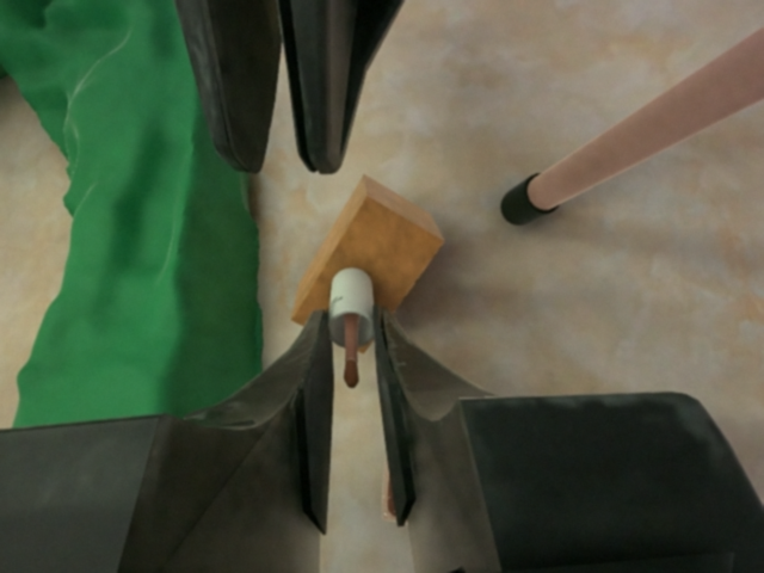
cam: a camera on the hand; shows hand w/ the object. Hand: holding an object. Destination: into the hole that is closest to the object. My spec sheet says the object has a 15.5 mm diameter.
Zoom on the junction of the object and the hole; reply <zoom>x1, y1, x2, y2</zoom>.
<zoom>270, 200, 460, 390</zoom>
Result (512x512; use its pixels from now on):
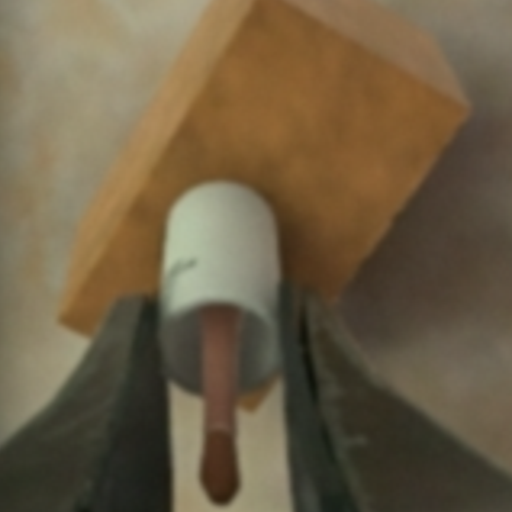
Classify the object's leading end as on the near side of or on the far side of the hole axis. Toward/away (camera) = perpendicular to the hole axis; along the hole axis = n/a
near side
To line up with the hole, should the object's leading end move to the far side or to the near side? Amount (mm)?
4.6 mm to the far side
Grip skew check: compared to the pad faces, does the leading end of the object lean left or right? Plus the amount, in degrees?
0 deg
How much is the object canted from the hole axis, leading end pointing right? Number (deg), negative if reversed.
1
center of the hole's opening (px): [218, 248]
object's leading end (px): [221, 228]
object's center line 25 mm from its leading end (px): [220, 321]
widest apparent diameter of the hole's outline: 119 px
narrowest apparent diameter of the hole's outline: 104 px
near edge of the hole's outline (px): [217, 195]
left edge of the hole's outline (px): [158, 249]
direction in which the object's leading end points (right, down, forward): [-0.06, -0.47, 0.88]
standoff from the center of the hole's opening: 2.2 mm
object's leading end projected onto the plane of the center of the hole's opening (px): [221, 221]
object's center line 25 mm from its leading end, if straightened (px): [222, 320]
